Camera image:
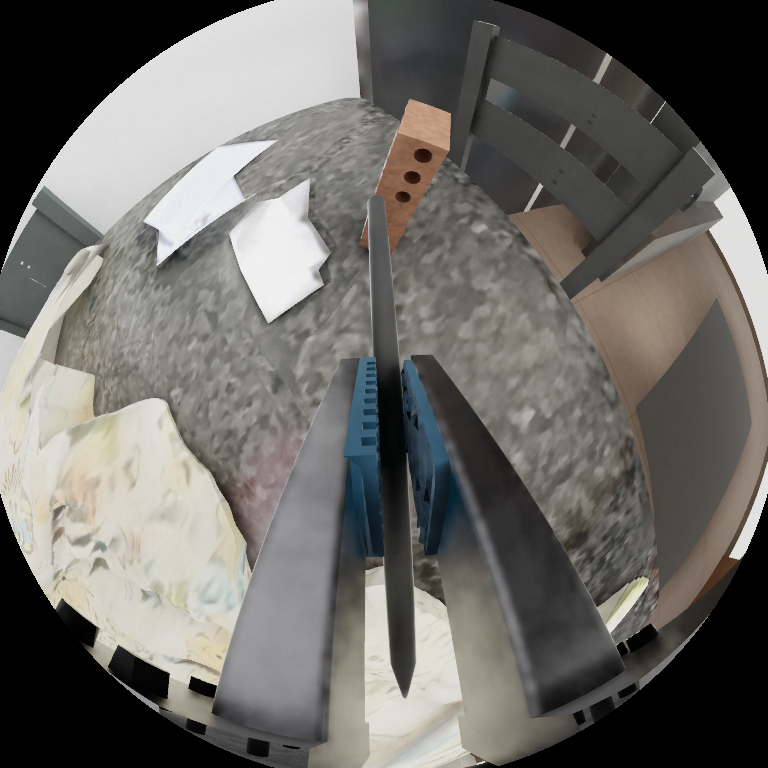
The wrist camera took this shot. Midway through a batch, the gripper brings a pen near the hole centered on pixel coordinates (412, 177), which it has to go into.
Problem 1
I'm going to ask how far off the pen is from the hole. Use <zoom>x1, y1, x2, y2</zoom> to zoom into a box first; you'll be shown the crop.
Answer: <zoom>310, 130, 450, 270</zoom>
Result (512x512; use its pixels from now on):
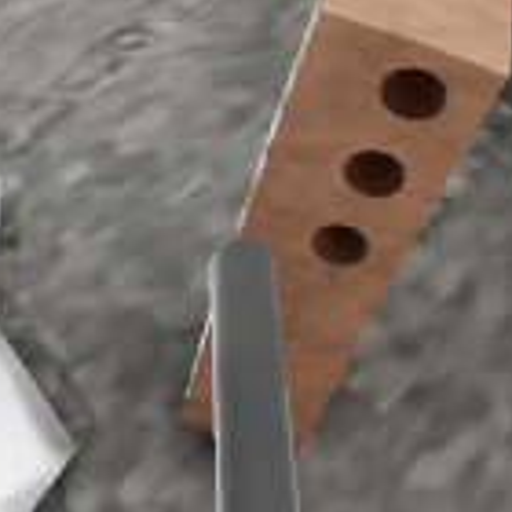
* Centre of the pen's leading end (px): (241, 254)
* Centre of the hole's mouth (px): (374, 174)
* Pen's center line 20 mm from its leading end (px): (247, 351)
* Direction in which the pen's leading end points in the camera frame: [-0.05, -0.95, 0.31]
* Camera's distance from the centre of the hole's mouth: 15.5 cm
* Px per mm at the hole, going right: 7.1
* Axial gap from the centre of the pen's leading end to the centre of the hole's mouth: 28.3 mm
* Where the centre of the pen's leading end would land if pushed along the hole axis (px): (279, 130)
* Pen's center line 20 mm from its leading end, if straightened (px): (208, 369)
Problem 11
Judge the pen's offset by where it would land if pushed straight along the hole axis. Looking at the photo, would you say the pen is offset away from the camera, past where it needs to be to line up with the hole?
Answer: No
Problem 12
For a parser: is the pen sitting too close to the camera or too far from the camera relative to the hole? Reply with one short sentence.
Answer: It is too close to the camera.
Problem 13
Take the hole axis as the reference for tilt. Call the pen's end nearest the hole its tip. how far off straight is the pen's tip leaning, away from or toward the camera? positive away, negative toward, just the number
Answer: +11°
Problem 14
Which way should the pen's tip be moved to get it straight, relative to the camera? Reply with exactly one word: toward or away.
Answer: toward
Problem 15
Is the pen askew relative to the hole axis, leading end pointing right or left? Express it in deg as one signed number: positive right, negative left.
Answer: -11
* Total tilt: 16°
